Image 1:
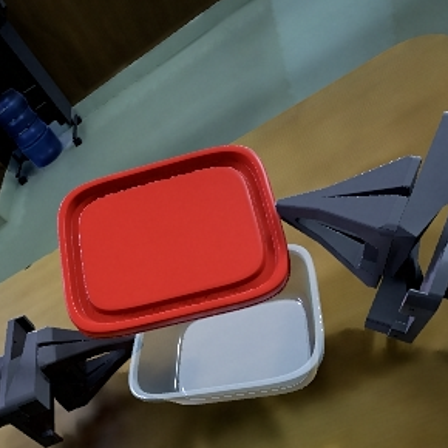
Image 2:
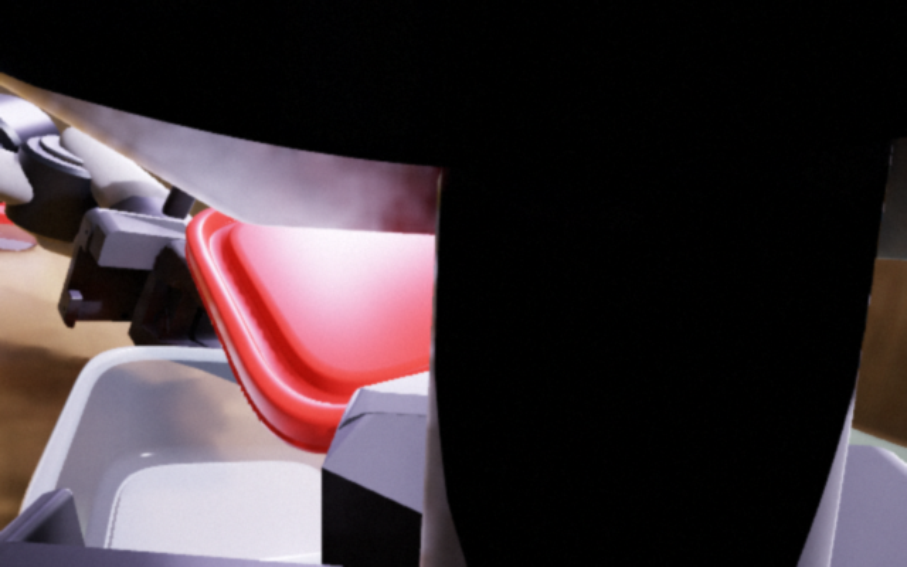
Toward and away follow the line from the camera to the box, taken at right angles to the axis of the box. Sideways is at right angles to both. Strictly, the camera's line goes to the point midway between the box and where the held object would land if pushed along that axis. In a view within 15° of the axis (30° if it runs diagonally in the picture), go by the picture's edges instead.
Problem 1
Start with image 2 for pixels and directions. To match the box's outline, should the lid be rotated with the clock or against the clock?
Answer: with
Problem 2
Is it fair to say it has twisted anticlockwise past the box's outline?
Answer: Yes
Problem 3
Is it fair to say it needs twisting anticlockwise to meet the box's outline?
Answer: No
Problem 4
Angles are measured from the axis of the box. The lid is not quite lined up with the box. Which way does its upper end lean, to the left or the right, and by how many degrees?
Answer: To the left, 12°
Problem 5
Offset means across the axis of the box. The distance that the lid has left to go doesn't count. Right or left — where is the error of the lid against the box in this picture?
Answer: Right
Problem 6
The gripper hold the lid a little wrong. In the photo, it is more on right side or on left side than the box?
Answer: Right side
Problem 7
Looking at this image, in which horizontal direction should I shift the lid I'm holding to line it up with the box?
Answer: To the left.
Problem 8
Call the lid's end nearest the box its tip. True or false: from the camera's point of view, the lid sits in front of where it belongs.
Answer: False
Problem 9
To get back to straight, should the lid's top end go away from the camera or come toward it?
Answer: Away
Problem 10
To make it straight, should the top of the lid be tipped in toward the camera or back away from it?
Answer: It should be tipped 22 degrees back away from the camera.
